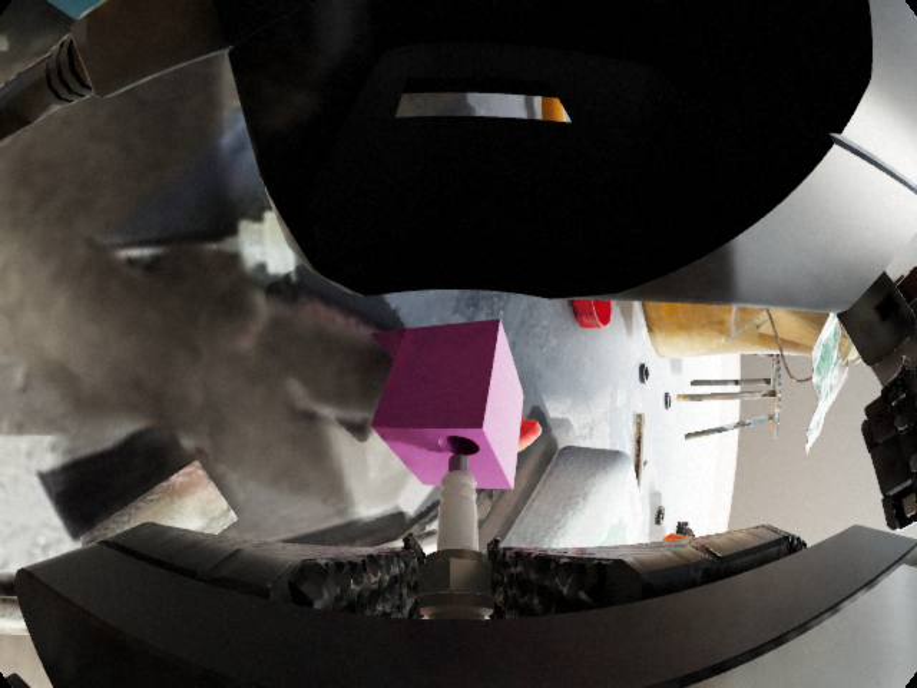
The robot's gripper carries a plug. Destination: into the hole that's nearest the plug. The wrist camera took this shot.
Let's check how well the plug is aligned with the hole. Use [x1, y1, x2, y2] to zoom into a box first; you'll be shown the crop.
[380, 400, 550, 570]
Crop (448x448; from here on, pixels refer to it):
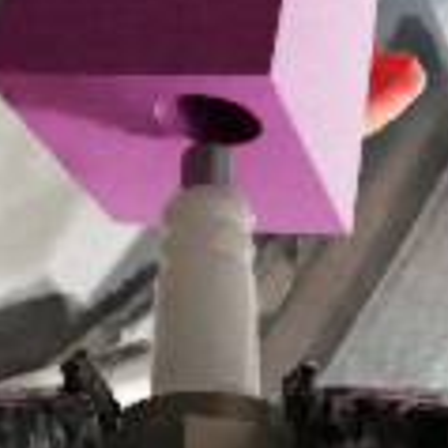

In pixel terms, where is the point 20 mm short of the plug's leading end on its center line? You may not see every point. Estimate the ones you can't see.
(204, 311)

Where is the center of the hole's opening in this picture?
(208, 121)

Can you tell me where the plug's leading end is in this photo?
(207, 153)

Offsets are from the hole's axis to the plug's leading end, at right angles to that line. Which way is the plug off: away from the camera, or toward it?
away

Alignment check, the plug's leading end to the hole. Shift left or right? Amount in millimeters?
0.5 mm left

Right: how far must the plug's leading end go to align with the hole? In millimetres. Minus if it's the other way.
-0.5

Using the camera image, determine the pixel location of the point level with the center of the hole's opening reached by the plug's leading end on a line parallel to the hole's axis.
(210, 139)

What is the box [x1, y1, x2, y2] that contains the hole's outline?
[155, 94, 262, 146]

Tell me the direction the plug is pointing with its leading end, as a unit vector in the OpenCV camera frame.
[0.01, -0.64, 0.77]

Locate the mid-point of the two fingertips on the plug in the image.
(197, 446)

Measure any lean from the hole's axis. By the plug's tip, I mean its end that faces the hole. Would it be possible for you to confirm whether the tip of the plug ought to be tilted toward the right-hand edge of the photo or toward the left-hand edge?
It ought to be tilted toward the right-hand edge.

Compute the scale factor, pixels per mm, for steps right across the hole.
9.0

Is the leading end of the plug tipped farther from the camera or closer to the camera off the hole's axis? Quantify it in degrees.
9 degrees farther

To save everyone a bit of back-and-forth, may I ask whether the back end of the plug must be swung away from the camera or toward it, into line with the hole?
Away

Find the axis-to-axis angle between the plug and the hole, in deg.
13
